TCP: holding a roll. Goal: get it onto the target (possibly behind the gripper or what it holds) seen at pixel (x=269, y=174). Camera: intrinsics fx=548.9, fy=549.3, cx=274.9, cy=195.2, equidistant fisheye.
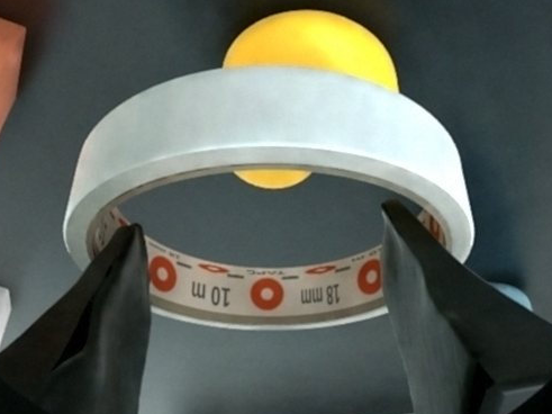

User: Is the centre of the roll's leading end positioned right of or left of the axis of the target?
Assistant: right
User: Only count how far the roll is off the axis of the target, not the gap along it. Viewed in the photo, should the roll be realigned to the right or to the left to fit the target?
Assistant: Left
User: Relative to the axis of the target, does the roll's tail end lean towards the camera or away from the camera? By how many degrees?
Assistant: 5.2° away
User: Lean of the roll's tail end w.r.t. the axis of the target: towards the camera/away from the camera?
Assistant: away
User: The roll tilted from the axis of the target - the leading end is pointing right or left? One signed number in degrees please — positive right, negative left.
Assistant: -4.0
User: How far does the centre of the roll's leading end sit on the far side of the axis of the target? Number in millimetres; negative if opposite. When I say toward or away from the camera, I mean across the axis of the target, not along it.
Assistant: 0
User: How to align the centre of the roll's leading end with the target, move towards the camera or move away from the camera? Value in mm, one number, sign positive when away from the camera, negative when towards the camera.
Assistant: 0
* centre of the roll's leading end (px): (269, 199)
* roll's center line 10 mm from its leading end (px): (269, 236)
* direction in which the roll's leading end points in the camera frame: [0.00, -0.85, 0.53]
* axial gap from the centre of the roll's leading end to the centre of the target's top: 8 mm
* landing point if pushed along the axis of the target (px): (271, 174)
